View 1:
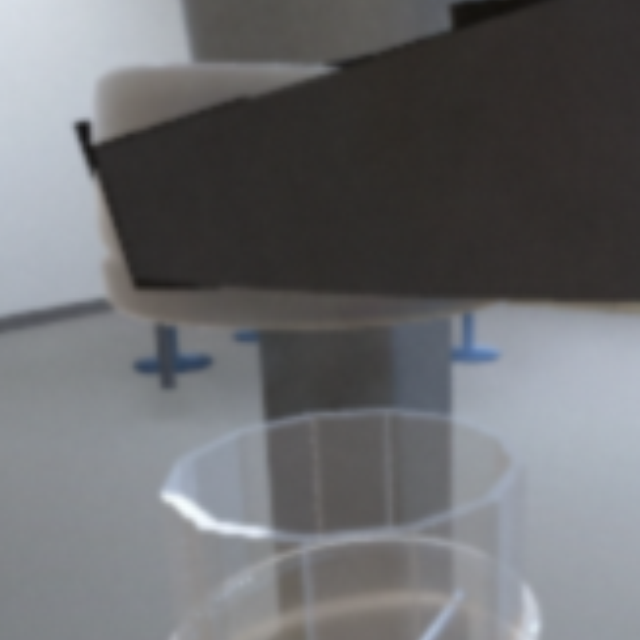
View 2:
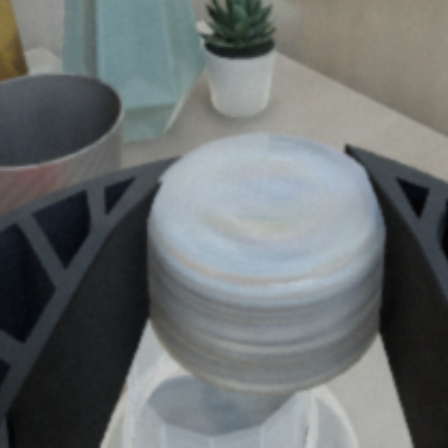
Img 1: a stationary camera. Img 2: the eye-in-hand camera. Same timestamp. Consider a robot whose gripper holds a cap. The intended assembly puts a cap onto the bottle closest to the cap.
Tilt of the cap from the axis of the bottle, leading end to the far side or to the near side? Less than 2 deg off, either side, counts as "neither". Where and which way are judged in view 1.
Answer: neither
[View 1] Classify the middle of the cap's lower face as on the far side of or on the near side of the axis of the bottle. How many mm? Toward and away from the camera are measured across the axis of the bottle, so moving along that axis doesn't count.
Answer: far side, 8.4 mm
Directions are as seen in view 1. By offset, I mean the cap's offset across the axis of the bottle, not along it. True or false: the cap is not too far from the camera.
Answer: False
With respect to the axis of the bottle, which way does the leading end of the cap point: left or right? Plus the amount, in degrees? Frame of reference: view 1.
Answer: right, 1 deg
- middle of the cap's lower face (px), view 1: (330, 289)
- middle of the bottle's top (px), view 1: (355, 461)
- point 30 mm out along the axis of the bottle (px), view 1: (342, 160)
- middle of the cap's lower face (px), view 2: (266, 289)
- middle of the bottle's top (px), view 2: (219, 350)
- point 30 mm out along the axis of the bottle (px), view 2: (215, 227)
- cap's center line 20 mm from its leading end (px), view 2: (267, 198)
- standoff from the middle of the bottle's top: 16.6 mm
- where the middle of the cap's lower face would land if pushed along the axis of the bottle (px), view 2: (265, 353)
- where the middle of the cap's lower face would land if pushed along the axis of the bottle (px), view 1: (337, 435)
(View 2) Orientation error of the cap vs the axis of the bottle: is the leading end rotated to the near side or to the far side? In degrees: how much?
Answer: near side, 1 deg
